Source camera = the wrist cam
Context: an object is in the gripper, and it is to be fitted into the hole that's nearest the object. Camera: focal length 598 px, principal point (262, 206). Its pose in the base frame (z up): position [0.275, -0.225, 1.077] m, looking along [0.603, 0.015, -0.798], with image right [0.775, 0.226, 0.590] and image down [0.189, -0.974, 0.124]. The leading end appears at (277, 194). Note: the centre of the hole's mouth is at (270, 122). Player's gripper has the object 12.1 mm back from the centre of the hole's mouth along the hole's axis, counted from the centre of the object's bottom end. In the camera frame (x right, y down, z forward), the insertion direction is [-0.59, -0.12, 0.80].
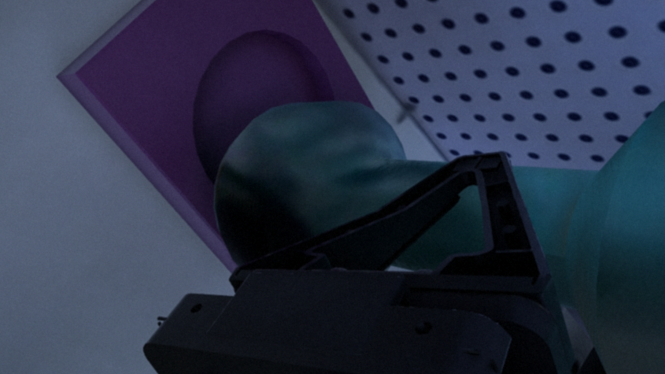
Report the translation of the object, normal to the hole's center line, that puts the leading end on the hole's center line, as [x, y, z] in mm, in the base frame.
[-3.2, 30.5, 0.0]

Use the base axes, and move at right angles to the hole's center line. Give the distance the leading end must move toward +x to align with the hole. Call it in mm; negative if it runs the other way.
-3.2

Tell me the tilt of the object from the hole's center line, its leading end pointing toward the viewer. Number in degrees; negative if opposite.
1

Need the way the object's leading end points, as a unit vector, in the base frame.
[-0.01, -0.02, -1.00]

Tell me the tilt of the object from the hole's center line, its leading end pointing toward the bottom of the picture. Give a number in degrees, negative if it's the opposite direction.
1

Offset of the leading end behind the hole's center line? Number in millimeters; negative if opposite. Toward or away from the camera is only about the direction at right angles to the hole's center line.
-1.7

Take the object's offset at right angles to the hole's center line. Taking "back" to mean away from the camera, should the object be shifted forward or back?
back

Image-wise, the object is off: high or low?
Low

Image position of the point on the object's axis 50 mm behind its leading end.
(364, 207)

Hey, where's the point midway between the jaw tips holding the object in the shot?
(501, 215)

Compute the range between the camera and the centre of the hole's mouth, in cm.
26.3 cm

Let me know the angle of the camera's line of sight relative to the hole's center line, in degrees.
37°

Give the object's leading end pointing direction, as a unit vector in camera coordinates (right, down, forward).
[-0.60, -0.11, 0.79]

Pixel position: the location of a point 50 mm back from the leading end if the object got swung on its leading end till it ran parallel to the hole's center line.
(362, 210)

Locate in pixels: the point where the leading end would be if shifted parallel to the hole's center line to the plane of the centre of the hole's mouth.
(260, 191)

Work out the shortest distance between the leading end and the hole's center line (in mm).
30.7 mm
